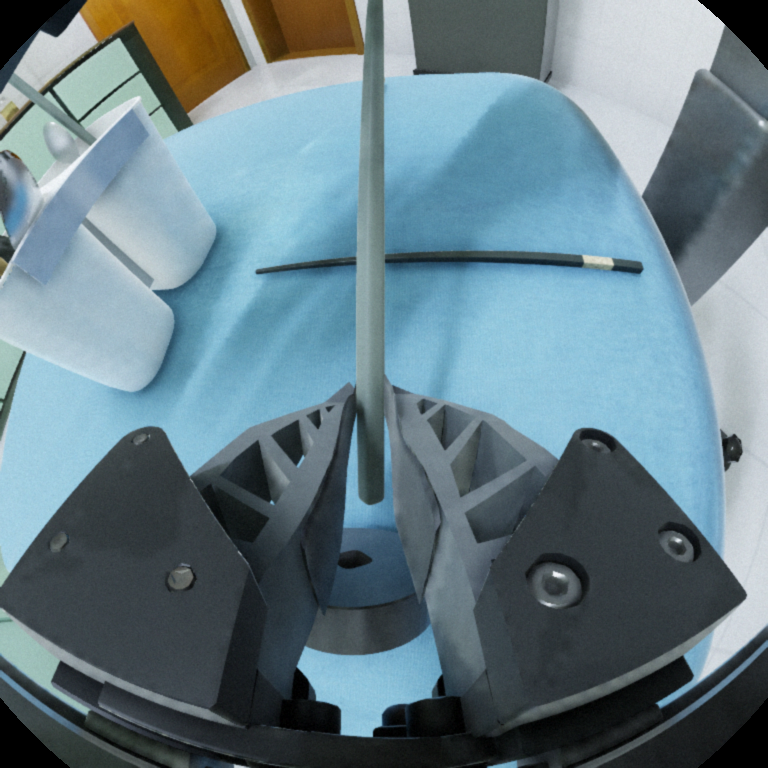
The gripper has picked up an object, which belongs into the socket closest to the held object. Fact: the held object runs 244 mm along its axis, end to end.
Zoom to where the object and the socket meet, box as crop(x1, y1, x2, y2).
crop(270, 360, 510, 600)
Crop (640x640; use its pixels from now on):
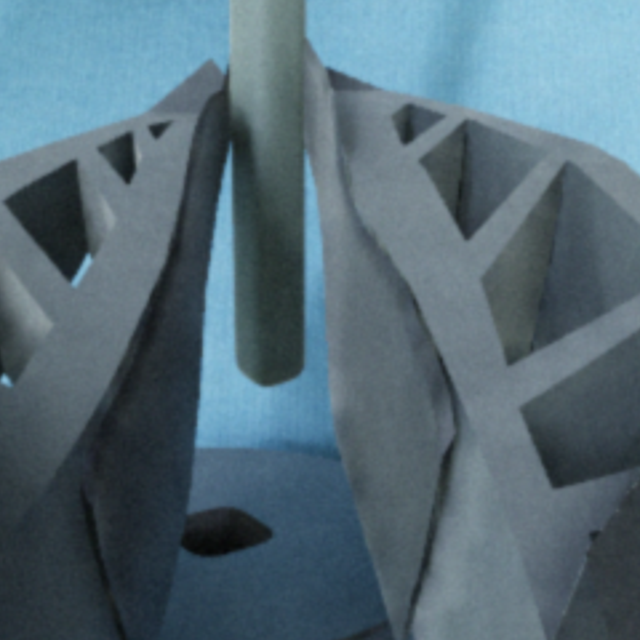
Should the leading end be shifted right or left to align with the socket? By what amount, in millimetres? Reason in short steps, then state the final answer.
Leading end at (270, 374), socket at (217, 530)
Gap along the axis ≈ 22.4 mm
Pushed straight in, it lands at (270, 542)
Its miss has a component of 53.1 px right
Scale that way ≈ 8.11 px/mm
Offset = 53.1 / 8.11 = 6.5 mm
So: Left, 6.5 mm
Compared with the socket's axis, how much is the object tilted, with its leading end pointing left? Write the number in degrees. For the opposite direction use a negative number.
-1
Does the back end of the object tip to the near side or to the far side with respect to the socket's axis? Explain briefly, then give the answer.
If it were straight, the object would be seen about 72° from end-on
It's seen about 60° from end-on
Its back end leans 72 - 60 = 12° to the near side, so its leading end points to the far side
So: Near side
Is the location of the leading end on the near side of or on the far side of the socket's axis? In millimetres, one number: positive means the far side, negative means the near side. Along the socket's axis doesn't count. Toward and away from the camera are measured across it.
-3.3
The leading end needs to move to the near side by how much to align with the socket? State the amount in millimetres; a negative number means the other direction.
-3.3
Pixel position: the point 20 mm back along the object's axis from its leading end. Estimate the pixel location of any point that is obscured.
(268, 214)
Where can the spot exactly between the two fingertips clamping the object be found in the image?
(264, 53)
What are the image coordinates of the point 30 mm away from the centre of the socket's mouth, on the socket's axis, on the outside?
(213, 304)
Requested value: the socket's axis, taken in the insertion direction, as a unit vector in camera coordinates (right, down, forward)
[-0.01, 1.00, -0.03]
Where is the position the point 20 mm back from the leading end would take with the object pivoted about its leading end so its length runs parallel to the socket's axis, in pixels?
(270, 204)
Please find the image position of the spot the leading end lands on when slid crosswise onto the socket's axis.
(214, 365)
